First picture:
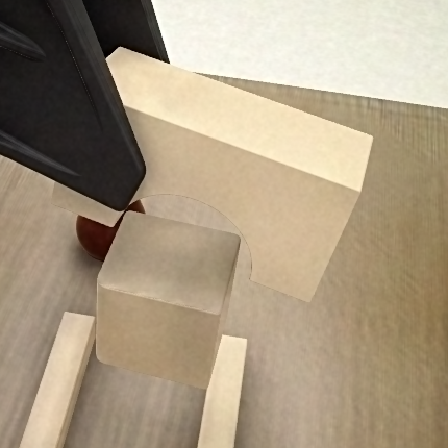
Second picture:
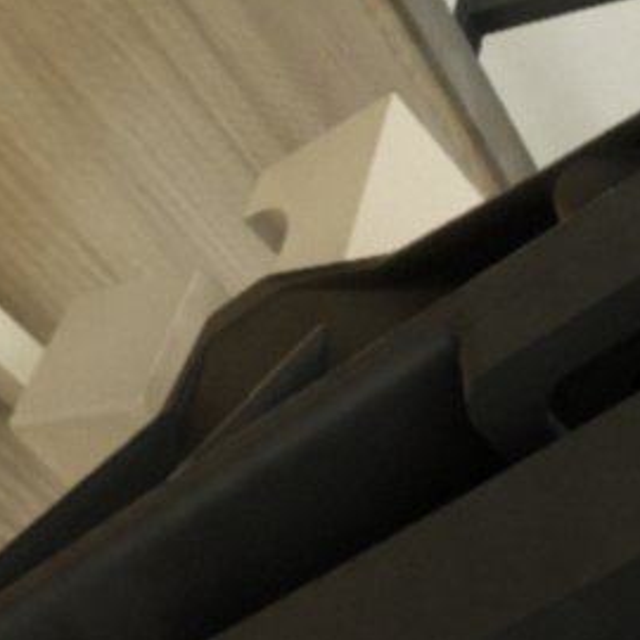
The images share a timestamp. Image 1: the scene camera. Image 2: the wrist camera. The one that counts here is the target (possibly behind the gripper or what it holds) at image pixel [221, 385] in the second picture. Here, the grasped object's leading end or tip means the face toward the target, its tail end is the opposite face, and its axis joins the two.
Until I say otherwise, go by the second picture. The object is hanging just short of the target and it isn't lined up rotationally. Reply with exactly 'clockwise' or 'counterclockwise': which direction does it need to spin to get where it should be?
counterclockwise
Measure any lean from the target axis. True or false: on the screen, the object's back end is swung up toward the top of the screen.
True
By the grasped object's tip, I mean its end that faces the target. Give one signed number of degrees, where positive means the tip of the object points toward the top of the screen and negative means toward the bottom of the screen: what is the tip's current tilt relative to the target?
-14
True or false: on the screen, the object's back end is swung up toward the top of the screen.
True
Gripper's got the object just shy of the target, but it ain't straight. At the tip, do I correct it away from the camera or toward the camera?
Toward
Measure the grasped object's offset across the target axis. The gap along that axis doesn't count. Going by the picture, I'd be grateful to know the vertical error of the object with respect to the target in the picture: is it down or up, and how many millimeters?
Up, 4.5 mm
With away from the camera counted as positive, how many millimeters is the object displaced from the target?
1.5 mm
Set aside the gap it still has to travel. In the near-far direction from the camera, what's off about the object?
It's too far from the camera.
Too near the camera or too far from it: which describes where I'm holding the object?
Too far from it.
